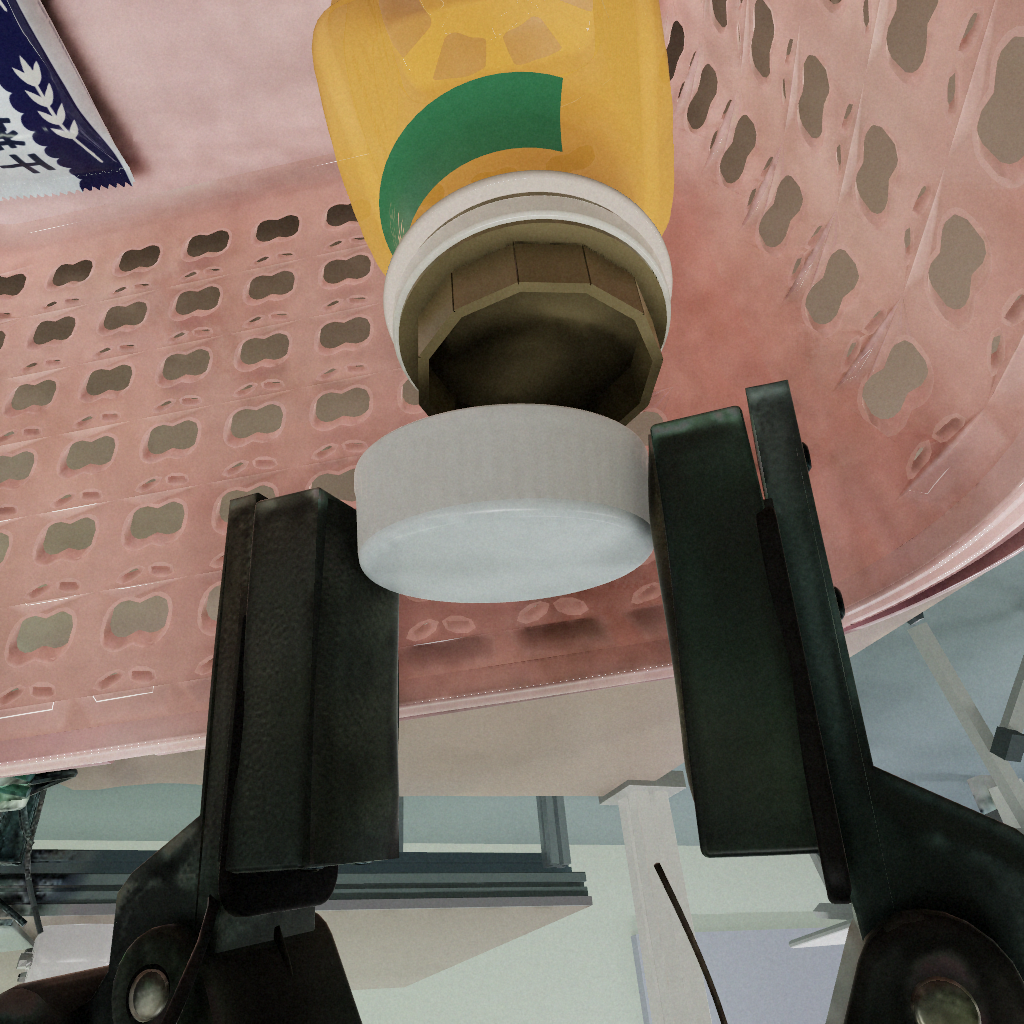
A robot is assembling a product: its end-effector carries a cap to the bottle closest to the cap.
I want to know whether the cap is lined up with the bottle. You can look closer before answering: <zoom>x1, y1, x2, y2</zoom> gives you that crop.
<zoom>210, 160, 800, 750</zoom>
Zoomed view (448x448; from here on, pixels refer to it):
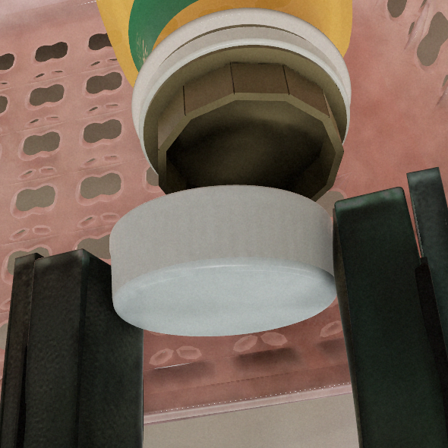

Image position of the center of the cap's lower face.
(221, 239)

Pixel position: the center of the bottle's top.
(250, 168)

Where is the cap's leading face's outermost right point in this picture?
(331, 229)

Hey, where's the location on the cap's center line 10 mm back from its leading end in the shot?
(225, 292)

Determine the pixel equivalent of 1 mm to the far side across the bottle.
4.0

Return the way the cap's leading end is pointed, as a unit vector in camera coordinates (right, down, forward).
[-0.07, -0.93, 0.37]

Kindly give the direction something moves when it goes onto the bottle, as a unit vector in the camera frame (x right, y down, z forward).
[-0.08, -0.81, 0.59]

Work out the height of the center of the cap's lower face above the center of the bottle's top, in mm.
10.1 mm

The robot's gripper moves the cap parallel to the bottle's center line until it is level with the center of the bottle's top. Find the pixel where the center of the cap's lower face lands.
(217, 197)

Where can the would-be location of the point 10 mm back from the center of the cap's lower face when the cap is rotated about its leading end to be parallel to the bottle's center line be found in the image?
(226, 285)

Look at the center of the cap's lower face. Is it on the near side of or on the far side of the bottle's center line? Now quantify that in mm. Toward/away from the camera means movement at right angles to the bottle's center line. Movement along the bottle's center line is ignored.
Far side, 6.4 mm

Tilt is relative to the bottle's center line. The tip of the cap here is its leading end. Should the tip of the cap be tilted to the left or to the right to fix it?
The tip should be tilted to the left.

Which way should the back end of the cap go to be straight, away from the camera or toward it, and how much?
Toward the camera, 14 degrees.

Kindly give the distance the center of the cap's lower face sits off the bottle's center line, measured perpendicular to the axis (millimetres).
9.0 mm
